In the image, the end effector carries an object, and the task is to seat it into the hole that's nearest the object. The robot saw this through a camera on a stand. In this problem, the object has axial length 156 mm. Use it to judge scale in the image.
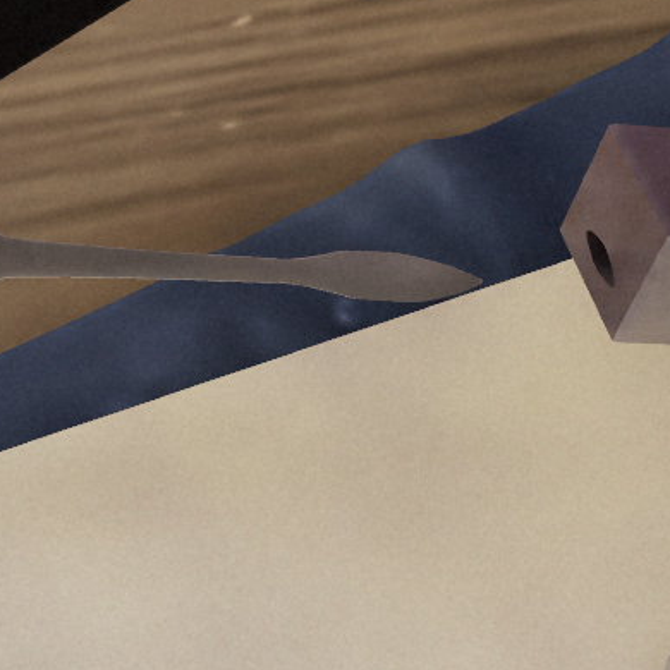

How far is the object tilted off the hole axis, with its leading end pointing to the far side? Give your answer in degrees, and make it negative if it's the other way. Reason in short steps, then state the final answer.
If it were straight, the object would be seen about 65° from end-on
It's seen about 65° from end-on
Its rear end leans 65 - 65 = 0°
Answer: 0

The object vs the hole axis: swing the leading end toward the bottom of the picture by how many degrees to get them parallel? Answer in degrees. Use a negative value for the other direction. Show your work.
Leading end at [482, 280]
30 mm back along its center line: [195, 268]
If it were straight, that would be at [194, 266]
The difference has a component of 1.7 px toward the bottom of the picture
At about 10.45 px/mm, that's 1.7 / 10.45 = 0.2 mm
Its rear end leans asin(0.2 / 30) = 0° that way
Answer: 0

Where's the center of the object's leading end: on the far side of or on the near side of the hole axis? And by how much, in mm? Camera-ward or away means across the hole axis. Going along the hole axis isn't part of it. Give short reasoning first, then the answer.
Leading end at [482, 280], hole at [600, 257]
Gap along the axis ≈ 8.0 mm
Pushed straight in, it lands at [554, 284]
Its miss has a component of 43.3 px to the far side
Scale that way ≈ 4.84 px/mm
Offset = 43.3 / 4.84 = 8.9 mm
Answer: 8.9 mm to the far side

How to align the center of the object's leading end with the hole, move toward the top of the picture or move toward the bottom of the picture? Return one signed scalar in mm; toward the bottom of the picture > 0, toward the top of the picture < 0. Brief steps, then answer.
Leading end at [482, 280], hole at [600, 257]
Gap along the axis ≈ 8.0 mm
Pushed straight in, it lands at [554, 284]
Its miss has a component of 29.2 px toward the bottom of the picture
Scale that way ≈ 10.18 px/mm
Offset = 29.2 / 10.18 = 2.9 mm
Answer: -2.9

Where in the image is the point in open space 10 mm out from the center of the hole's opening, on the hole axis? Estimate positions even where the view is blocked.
[505, 252]

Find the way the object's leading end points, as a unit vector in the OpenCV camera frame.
[0.97, 0.01, 0.24]

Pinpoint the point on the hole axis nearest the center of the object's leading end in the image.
[524, 253]
